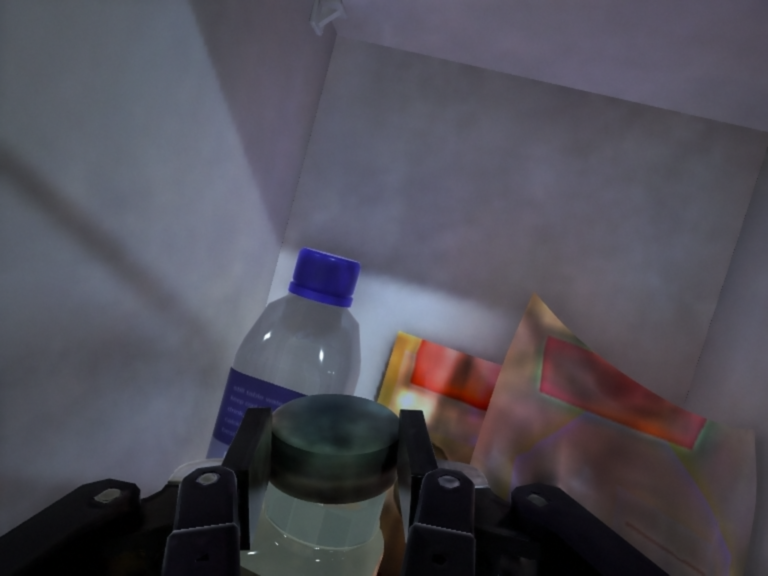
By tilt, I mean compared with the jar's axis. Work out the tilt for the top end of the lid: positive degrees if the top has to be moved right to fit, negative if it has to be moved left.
+10°

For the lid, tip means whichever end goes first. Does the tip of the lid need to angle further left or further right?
Further left

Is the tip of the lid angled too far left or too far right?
Too far right

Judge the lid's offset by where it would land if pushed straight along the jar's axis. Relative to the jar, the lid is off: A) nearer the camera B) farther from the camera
A

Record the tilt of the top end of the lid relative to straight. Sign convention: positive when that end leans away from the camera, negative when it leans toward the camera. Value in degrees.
-6°

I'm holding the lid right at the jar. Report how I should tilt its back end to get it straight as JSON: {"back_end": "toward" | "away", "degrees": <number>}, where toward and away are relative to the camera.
{"back_end": "away", "degrees": 6}

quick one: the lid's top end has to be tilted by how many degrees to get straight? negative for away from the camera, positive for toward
-6°
